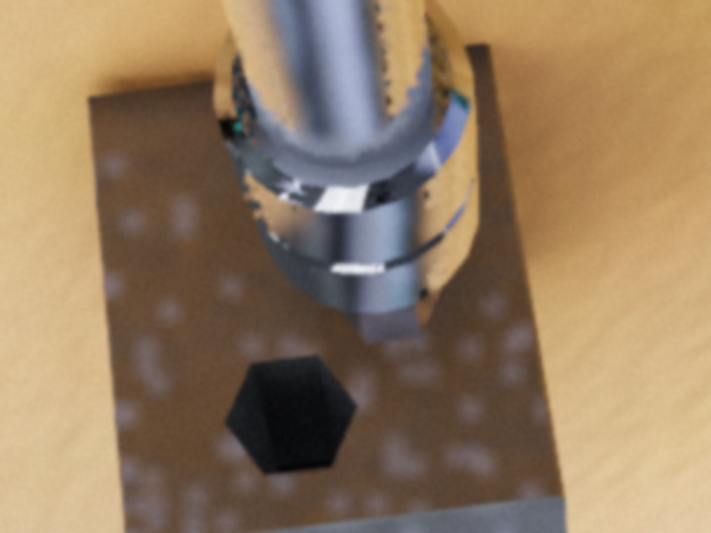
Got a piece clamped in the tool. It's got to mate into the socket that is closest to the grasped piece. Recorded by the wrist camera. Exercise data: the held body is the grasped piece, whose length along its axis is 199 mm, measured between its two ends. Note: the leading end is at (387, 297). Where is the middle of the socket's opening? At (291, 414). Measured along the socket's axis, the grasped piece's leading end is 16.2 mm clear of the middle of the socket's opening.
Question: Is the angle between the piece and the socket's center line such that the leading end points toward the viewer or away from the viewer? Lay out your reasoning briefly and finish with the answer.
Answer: If it were straight, the piece would be seen about 25° from end-on
It's seen about 14° from end-on
Its rear end leans 25 - 14 = 11° toward the viewer, so its leading end points away from the viewer
Answer: away
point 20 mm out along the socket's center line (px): (262, 289)
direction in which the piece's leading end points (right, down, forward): [0.15, 0.36, 0.92]
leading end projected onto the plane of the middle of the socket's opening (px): (403, 398)
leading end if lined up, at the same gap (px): (268, 314)
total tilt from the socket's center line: 12 deg
